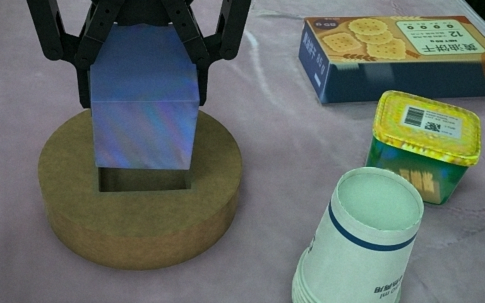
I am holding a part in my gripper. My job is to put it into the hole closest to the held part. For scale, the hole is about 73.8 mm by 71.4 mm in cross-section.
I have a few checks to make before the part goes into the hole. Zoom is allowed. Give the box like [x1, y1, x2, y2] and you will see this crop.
[50, 40, 290, 280]
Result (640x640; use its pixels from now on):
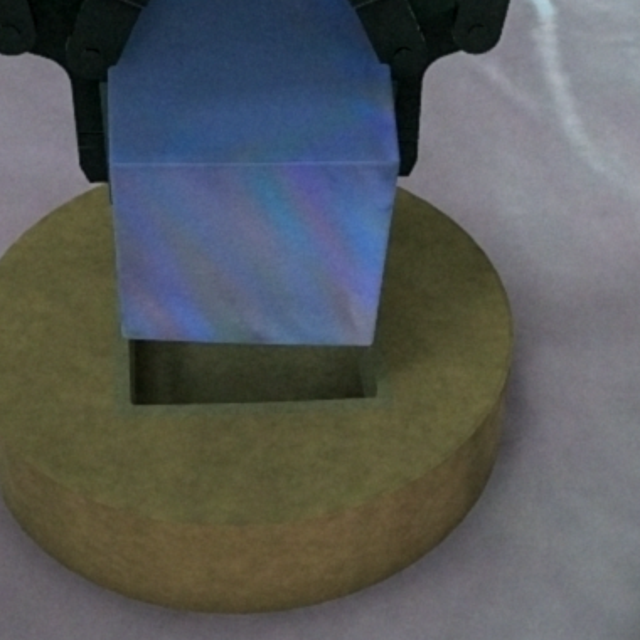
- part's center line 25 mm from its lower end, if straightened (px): (245, 168)
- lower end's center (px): (247, 238)
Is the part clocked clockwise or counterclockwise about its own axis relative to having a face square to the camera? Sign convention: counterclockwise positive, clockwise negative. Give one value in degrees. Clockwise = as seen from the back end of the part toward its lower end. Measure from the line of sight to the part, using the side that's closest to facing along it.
-1
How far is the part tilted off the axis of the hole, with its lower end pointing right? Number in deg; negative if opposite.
-1
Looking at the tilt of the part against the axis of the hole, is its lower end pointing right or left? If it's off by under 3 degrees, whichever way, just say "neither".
neither
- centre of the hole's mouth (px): (248, 315)
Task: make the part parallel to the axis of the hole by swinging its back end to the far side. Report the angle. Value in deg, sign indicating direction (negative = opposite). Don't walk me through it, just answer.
15
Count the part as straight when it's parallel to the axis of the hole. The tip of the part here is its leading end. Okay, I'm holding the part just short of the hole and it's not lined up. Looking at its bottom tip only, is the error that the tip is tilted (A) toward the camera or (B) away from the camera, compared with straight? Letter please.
B
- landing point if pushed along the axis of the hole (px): (250, 324)
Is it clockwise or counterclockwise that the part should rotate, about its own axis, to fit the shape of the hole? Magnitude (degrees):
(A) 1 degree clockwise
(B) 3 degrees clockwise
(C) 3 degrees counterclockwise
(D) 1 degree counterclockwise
C
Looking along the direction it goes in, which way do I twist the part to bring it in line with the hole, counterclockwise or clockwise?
Twist it 3° counterclockwise.
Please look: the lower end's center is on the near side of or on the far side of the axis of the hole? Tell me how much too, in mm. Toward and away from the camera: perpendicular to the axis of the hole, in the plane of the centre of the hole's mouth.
4.0 mm to the near side
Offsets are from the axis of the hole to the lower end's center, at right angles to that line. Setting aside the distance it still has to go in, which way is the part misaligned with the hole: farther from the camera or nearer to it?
Nearer
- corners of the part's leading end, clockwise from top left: (130, 136), (365, 142), (373, 347), (115, 346)
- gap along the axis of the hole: 33.8 mm
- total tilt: 15 degrees
